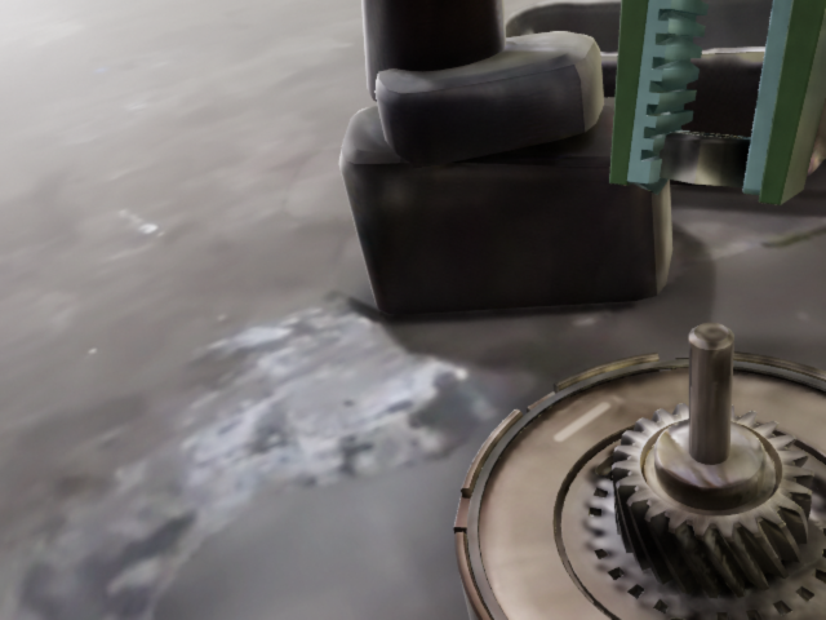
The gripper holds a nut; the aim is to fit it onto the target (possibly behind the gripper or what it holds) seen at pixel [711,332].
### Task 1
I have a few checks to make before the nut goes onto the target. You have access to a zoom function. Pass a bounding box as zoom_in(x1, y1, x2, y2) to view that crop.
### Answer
zoom_in(486, 60, 826, 400)
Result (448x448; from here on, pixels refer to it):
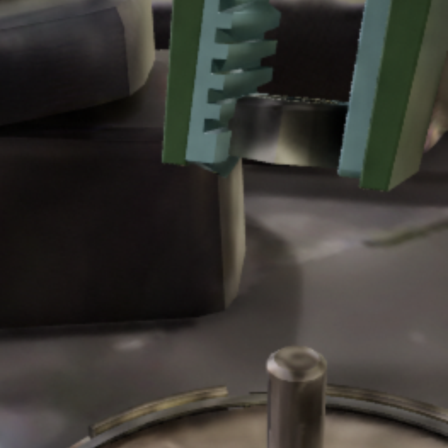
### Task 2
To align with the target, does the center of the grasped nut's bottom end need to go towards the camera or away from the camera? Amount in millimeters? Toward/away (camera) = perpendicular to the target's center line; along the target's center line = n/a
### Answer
towards, 0.3 mm
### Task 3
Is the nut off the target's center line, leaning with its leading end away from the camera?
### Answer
no
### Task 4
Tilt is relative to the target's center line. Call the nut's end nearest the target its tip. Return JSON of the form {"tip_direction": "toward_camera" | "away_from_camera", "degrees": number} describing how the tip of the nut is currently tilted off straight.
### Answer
{"tip_direction": "toward_camera", "degrees": 23}
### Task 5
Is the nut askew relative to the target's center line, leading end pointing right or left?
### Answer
left
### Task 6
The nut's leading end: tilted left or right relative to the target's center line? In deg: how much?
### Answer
left, 8°
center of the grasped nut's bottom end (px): (292, 159)
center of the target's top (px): (296, 358)
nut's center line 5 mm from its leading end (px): (297, 124)
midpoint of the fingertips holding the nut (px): (292, 160)
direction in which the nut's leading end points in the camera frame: [-0.07, 0.96, 0.26]
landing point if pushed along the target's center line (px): (289, 357)
